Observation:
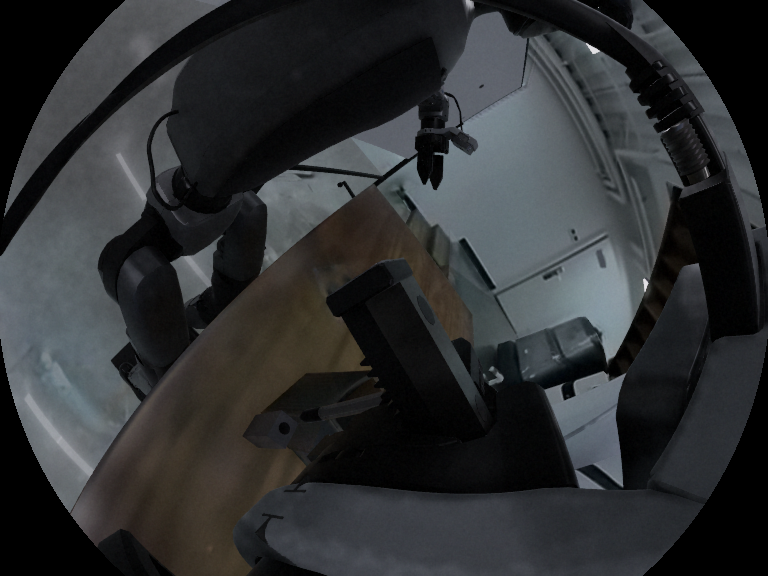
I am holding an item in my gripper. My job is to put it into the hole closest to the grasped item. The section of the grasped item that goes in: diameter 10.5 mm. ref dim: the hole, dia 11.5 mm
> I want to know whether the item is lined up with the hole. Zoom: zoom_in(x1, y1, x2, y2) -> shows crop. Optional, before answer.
zoom_in(240, 360, 340, 460)
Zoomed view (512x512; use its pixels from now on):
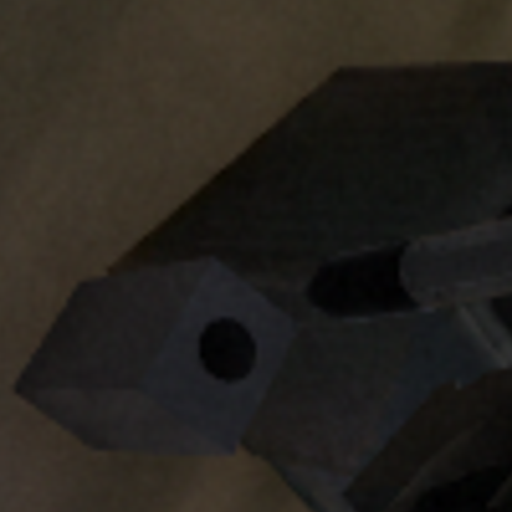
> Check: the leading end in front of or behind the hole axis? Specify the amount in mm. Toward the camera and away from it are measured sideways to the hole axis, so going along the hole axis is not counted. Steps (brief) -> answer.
Leading end at (310, 294), hole at (227, 350)
Gap along the axis ≈ 33.9 mm
Pushed straight in, it lands at (207, 309)
Its miss has a component of 12.8 px toward the viewer
Scale that way ≈ 4.98 px/mm
Offset = 12.8 / 4.98 = 2.6 mm
Answer: In front, 2.6 mm
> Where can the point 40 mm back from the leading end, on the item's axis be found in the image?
(468, 264)
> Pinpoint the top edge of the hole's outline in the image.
(221, 317)
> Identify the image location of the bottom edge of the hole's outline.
(233, 382)
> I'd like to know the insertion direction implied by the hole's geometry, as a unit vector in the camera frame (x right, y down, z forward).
[-0.75, 0.43, 0.50]
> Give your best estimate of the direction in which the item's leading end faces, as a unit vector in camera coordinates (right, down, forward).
[-0.74, 0.44, 0.51]
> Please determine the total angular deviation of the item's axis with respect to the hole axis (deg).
1°
